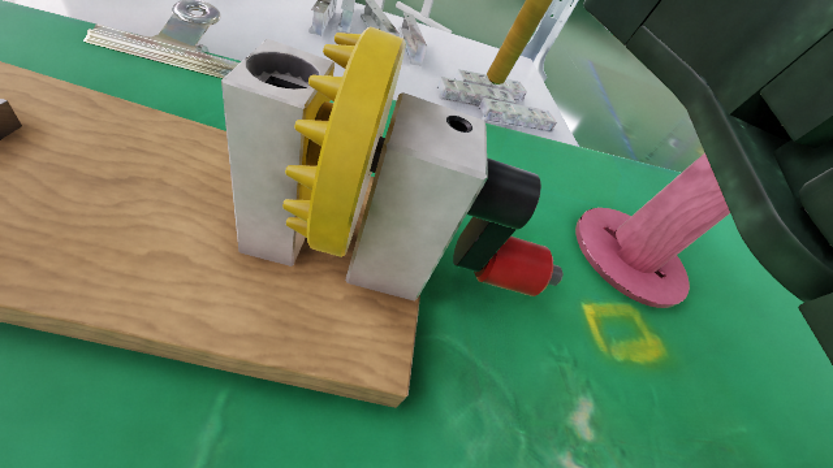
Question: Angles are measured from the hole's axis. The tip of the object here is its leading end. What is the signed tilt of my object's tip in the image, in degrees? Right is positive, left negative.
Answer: -4°

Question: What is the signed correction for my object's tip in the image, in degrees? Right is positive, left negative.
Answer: 4°

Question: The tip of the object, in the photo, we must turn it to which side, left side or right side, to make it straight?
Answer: right

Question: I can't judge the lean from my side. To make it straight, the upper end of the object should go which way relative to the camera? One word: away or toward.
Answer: away

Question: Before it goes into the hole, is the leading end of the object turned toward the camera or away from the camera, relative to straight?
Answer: away

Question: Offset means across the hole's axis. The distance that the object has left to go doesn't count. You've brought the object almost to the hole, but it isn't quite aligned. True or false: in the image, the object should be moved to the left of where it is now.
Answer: True
